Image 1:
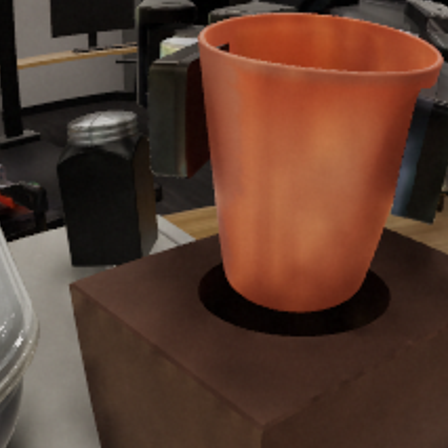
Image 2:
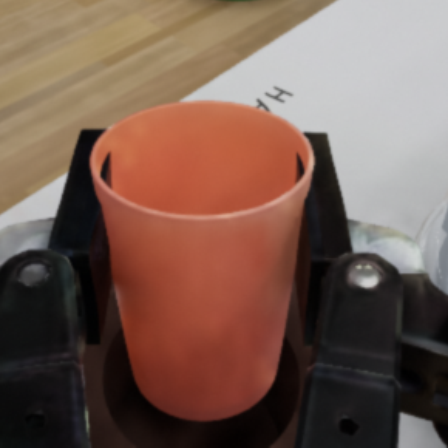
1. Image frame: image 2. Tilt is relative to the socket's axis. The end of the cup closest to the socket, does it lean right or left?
It leans right.
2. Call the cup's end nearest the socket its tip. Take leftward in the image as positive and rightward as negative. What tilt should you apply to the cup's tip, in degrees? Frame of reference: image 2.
6°
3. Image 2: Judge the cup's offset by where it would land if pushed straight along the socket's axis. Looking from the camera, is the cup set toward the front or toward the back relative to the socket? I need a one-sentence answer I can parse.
It is set toward the front.
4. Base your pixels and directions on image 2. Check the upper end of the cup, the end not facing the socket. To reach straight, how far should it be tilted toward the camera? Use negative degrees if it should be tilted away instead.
11°
